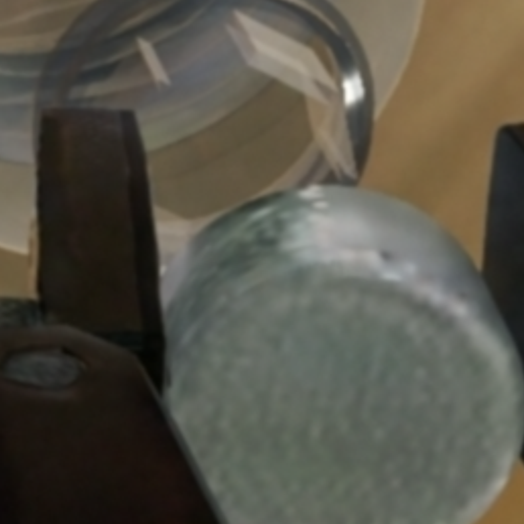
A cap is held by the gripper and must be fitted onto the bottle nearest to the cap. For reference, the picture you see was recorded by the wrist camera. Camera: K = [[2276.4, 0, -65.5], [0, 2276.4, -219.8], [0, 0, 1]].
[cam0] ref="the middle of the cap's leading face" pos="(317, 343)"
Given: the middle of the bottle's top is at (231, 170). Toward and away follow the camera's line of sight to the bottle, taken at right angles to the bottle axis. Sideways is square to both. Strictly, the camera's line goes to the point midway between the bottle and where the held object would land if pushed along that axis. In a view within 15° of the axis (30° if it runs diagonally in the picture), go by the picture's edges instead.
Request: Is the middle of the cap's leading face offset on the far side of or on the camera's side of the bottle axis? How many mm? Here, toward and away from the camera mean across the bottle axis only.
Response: far side, 3.0 mm

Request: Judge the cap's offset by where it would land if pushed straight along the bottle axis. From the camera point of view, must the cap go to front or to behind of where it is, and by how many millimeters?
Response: To front, 3.0 mm

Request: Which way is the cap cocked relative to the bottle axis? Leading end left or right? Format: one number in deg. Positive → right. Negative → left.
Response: 6

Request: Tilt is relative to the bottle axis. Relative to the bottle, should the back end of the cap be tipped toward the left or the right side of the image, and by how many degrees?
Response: Toward the right side, 6 degrees
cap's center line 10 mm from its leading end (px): (344, 428)
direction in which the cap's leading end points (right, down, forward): [-0.03, -0.35, 0.94]
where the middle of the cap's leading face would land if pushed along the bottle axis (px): (243, 200)
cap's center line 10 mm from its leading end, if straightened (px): (358, 424)
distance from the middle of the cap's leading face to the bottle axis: 3.0 mm
